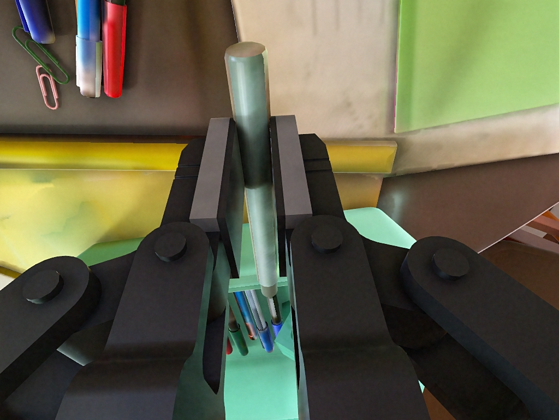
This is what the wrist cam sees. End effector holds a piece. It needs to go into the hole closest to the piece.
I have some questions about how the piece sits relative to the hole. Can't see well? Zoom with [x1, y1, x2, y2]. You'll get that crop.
[220, 280, 340, 400]
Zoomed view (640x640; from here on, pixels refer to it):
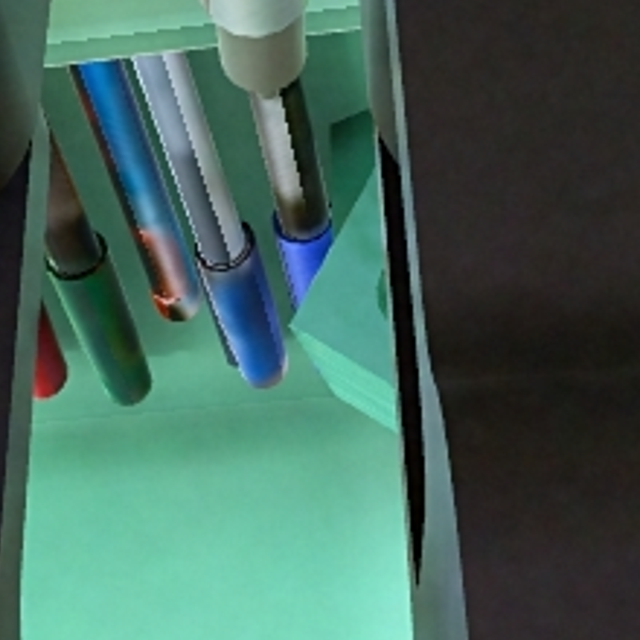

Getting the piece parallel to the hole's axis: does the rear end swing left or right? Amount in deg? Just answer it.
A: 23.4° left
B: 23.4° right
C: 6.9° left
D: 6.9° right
C

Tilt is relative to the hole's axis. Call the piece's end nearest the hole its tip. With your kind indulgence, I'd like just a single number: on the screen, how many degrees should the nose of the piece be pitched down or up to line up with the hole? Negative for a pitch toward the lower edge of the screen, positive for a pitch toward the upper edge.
+7.5°

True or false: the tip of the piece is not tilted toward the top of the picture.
True

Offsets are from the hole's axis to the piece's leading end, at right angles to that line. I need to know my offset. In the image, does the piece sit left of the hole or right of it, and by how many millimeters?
Left of it, 5.0 mm

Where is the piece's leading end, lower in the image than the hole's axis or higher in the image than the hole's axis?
lower

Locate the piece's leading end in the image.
(267, 93)

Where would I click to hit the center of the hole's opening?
(414, 290)

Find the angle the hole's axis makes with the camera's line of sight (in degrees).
14.6°

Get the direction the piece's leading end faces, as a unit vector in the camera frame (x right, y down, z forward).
[0.02, 0.68, 0.73]

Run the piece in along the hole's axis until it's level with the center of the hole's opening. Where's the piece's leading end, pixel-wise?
(377, 320)
